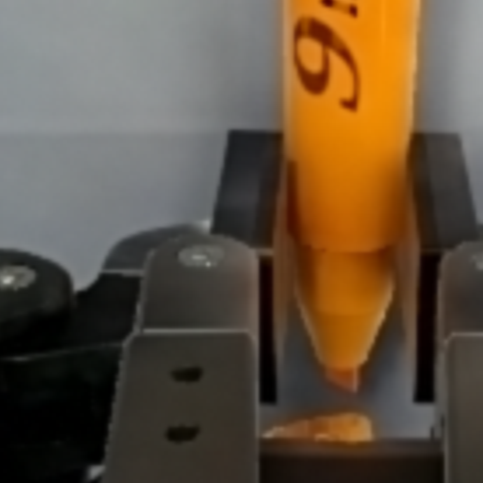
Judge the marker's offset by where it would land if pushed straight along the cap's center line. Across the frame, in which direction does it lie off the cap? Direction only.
right
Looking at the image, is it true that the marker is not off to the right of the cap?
No
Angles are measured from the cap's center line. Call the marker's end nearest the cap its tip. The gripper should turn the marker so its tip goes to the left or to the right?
So the tip goes to the right.
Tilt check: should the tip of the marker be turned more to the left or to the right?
right
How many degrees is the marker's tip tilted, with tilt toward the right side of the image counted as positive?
-10°
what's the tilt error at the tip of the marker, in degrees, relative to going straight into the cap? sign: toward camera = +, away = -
-22°
